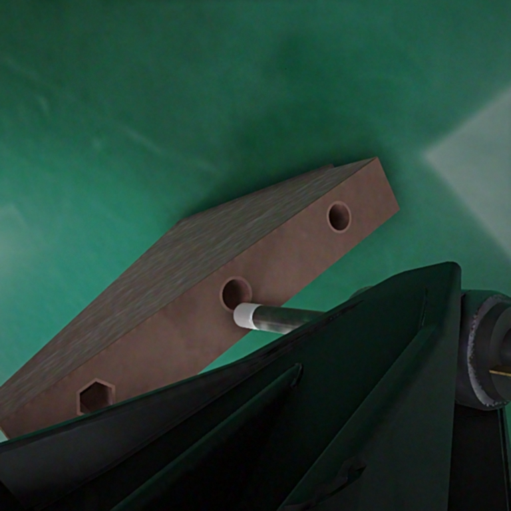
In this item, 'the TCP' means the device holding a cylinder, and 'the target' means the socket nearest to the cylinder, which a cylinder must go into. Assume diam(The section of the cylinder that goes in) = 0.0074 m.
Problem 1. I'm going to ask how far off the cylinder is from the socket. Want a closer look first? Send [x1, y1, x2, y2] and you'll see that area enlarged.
[180, 250, 310, 380]
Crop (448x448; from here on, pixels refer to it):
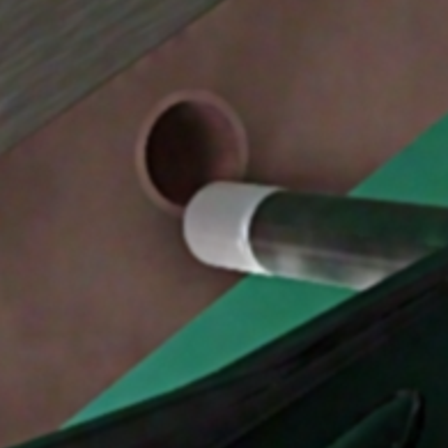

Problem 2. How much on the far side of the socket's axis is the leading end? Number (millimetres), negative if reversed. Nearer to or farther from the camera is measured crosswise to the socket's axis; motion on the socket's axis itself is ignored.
2

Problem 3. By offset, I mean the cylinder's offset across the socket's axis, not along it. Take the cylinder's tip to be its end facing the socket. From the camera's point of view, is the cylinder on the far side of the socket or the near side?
The far side

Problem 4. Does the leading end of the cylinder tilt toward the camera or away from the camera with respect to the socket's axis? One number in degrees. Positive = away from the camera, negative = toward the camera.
-3

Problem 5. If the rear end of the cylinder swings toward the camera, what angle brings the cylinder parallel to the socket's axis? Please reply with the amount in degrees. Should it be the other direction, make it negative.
3

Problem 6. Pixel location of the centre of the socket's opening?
(192,153)

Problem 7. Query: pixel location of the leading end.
(214,222)

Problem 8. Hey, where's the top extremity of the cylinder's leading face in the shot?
(219,181)

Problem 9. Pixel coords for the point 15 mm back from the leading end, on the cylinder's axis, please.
(316,237)

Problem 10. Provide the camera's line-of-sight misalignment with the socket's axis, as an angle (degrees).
30

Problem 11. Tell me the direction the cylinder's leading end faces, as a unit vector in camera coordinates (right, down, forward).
[-0.58, 0.02, 0.82]

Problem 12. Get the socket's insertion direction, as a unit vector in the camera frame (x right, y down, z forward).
[-0.53, 0.03, 0.85]

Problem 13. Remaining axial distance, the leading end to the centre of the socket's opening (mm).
3 mm

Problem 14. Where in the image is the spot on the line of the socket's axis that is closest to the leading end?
(207,154)

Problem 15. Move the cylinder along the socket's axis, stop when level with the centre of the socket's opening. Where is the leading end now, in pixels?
(199,220)

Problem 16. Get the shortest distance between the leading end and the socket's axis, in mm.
6
